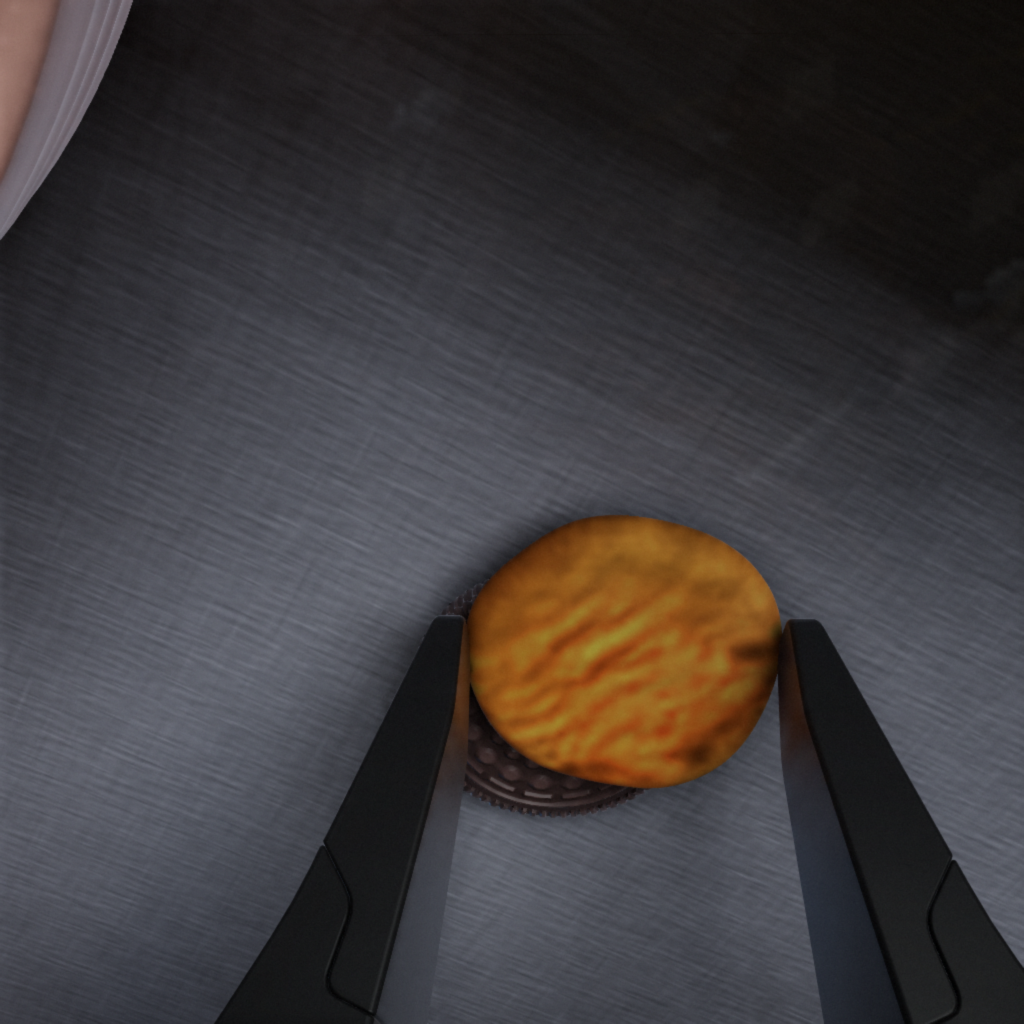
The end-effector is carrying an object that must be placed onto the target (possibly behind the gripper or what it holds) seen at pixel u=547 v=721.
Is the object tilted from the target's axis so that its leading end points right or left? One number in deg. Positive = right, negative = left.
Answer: 1
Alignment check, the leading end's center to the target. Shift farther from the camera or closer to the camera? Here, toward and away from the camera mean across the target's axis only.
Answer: Farther
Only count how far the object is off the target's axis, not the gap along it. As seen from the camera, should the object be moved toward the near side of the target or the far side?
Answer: far
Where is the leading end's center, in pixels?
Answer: (622, 647)
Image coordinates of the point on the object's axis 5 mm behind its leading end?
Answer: (623, 667)
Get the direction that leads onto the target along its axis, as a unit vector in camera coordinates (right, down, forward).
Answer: [0.04, -0.44, 0.90]
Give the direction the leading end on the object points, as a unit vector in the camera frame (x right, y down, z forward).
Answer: [0.06, -0.44, 0.90]
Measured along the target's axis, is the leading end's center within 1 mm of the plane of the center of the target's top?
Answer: Yes
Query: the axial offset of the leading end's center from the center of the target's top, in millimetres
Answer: 1 mm
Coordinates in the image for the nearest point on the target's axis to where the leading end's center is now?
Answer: (547, 725)
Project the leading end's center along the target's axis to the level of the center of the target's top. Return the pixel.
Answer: (622, 643)
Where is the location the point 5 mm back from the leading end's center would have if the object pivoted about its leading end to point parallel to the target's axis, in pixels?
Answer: (624, 667)
